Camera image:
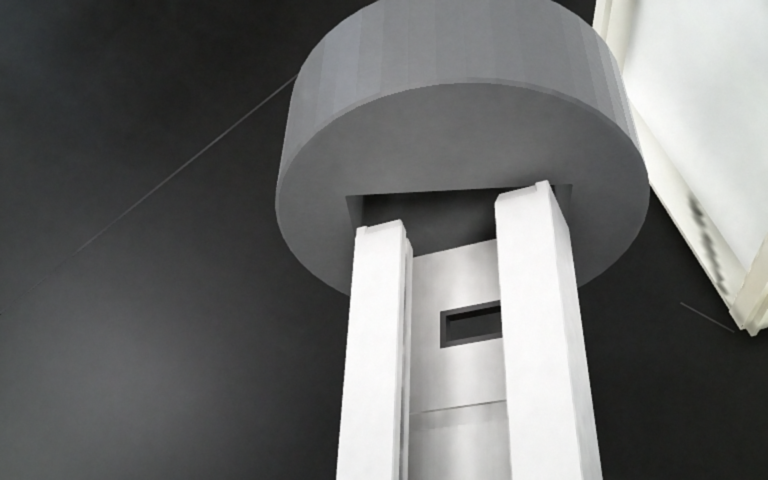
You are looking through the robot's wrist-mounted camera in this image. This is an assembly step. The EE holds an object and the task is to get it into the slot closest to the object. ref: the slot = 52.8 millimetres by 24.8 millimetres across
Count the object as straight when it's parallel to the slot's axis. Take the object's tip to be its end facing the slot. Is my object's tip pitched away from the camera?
No.

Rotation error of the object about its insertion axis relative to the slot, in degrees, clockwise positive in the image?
-19

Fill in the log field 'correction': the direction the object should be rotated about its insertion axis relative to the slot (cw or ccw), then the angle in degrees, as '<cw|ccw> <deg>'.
cw 19

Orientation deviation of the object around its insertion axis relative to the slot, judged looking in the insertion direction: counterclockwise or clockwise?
counterclockwise

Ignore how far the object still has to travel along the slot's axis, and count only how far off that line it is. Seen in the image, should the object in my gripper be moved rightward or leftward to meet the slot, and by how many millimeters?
Leftward, 1 mm

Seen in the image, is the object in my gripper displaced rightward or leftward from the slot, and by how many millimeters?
Rightward, 1 mm
